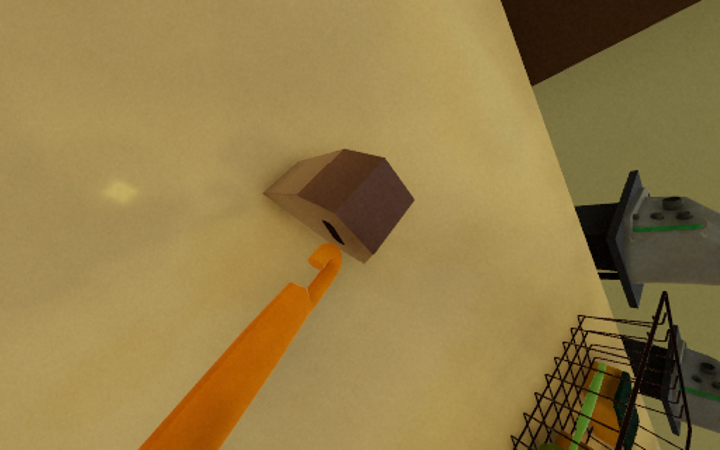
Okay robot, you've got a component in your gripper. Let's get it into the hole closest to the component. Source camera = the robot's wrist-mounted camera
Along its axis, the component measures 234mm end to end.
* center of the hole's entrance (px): [333, 232]
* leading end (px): [337, 249]
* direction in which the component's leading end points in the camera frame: [0.44, -0.58, 0.69]
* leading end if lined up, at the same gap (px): [325, 241]
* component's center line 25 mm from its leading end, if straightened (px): [295, 299]
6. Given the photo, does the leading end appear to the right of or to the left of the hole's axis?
right
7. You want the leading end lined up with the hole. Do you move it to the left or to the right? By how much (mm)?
6.0 mm left
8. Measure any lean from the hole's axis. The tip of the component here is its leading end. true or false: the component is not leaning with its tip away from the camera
false
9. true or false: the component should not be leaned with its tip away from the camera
true
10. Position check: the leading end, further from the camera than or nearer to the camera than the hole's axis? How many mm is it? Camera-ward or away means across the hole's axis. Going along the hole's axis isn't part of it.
Can't tell exactly from this view: probably between 8.0 mm nearer and 3.0 mm further. I'd look again from closer, or from another side.
